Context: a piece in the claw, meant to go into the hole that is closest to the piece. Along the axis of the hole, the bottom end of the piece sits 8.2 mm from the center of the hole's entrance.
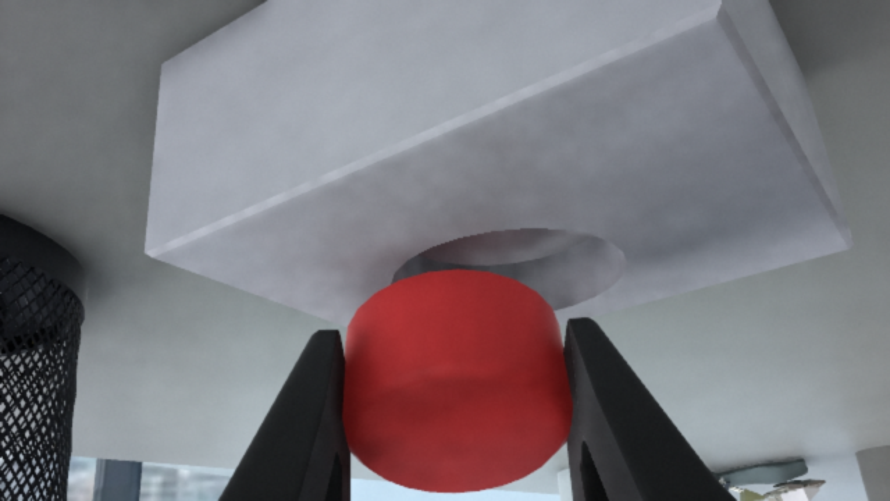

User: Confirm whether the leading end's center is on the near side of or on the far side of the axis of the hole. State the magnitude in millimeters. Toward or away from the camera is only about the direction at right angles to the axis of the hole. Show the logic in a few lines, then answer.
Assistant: Leading end at (452, 343), hole at (508, 280)
Gap along the axis ≈ 8.2 mm
Pushed straight in, it lands at (448, 289)
Its miss has a component of 4.5 px to the far side
Scale that way ≈ 2.55 px/mm
Offset = 4.5 / 2.55 = 1.8 mm
Final answer: 1.8 mm to the far side

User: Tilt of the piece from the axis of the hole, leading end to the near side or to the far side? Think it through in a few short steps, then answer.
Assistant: If it were straight, the piece would be seen about 72° from end-on
It's seen about 52° from end-on
Its rear end leans 72 - 52 = 20° to the near side, so its leading end points to the far side
Final answer: Far side

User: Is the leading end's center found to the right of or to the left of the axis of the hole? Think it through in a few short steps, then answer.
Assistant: Leading end at (452, 343), hole at (508, 280)
Gap along the axis ≈ 8.2 mm
Pushed straight in, it lands at (448, 289)
Its miss has a component of 60.1 px left
Scale that way ≈ 6.91 px/mm
Offset = 60.1 / 6.91 = 8.7 mm
Final answer: Left

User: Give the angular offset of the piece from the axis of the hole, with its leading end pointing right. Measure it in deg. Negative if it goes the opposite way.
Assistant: 0

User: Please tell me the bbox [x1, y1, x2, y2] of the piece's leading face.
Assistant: [345, 269, 559, 404]

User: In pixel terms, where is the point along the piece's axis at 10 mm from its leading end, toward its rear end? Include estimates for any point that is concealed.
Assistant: (456, 402)

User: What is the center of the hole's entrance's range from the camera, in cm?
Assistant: 11.7 cm

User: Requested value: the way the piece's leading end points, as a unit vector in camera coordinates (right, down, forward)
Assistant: [-0.04, -0.71, 0.71]

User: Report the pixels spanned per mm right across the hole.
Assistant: 7.0

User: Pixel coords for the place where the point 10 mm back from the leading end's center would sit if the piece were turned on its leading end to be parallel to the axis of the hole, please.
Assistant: (458, 413)

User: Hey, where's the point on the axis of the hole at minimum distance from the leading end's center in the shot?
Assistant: (514, 334)
